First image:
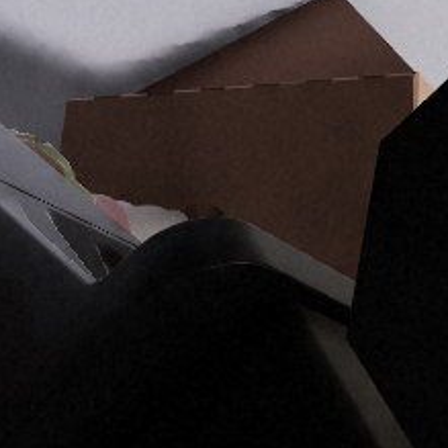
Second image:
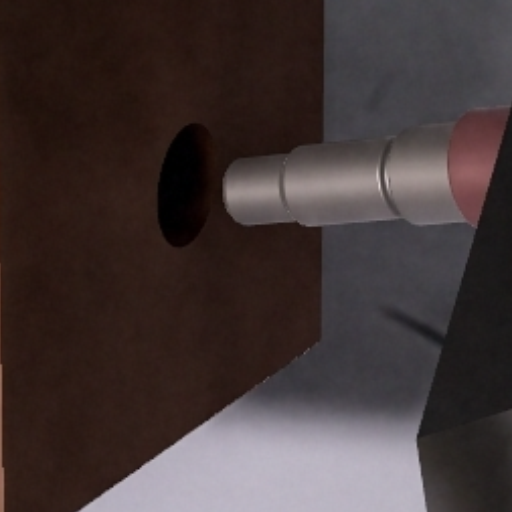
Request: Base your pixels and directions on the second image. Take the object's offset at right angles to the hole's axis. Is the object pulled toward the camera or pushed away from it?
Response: pushed
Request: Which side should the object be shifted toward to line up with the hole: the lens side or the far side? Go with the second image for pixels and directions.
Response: the lens side
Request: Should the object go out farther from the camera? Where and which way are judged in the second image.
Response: No
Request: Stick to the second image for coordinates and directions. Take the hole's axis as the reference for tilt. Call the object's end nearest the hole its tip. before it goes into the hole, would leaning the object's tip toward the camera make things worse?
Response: no
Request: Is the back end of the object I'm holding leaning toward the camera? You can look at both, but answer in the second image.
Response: Yes.
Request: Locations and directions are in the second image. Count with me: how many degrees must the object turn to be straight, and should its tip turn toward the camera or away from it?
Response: 10 degrees, toward the camera.
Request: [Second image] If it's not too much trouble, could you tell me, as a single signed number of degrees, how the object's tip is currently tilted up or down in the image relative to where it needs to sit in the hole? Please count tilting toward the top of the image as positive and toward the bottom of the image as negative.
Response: -12°
